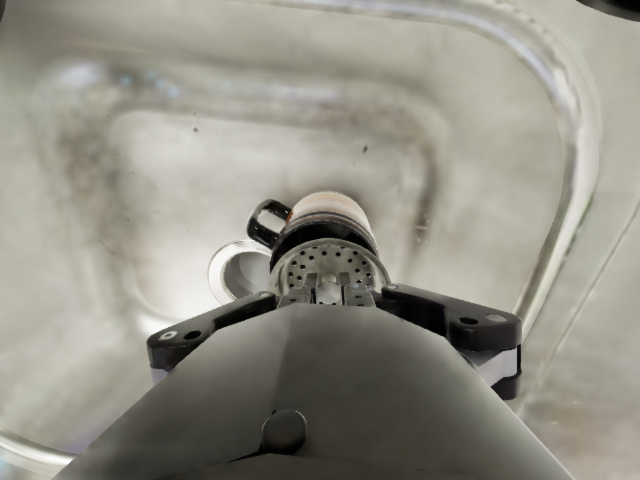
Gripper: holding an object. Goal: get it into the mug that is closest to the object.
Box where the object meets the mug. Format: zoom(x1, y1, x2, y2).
zoom(240, 160, 470, 390)
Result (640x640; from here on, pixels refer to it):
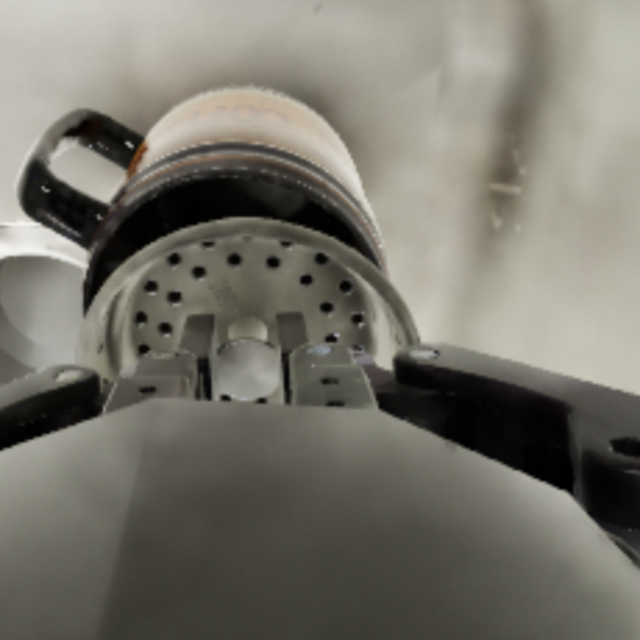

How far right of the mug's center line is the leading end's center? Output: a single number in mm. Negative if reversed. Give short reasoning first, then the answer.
Leading end at [248, 332], mug at [235, 319]
Gap along the axis ≈ 6.5 mm
Pushed straight in, it lands at [248, 320]
Its miss has a component of 13.7 px right
Scale that way ≈ 3.65 px/mm
Offset = 13.7 / 3.65 = 3.8 mm
=> +3.8

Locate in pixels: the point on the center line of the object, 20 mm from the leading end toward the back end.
[247, 378]

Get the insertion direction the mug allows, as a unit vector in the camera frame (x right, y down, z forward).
[0.05, -0.36, 0.93]

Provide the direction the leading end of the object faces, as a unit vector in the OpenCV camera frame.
[0.05, -0.40, 0.92]

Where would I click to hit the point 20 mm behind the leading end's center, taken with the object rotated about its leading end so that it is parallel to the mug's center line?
[247, 375]
